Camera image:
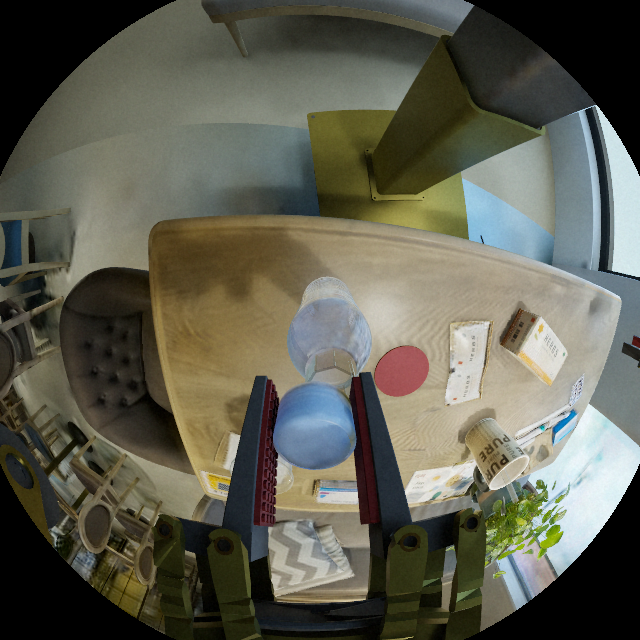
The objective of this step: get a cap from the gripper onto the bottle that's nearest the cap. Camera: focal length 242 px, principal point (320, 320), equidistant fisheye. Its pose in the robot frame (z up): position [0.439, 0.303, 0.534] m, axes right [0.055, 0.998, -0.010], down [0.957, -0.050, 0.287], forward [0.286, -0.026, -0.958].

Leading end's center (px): (315, 410)
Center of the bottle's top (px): (331, 389)
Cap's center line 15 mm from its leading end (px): (314, 433)
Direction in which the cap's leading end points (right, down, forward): [0.00, -0.28, 0.96]
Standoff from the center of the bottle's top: 14 mm
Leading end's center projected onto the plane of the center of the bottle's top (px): (316, 392)
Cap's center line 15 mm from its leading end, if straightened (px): (314, 433)

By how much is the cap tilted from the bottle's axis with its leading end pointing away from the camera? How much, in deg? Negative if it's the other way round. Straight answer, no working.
0

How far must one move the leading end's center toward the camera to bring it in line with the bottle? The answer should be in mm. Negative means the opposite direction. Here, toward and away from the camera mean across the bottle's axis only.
2

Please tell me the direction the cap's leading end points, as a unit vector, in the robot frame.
[0.00, -0.01, -1.00]

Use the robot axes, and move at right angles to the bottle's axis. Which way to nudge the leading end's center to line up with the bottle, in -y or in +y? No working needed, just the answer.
+y

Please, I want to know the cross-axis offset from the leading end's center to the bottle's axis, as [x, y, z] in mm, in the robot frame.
[-1.6, 7.7, 0.0]

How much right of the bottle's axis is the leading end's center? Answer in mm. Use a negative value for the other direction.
-8

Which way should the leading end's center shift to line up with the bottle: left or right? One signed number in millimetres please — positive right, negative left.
8
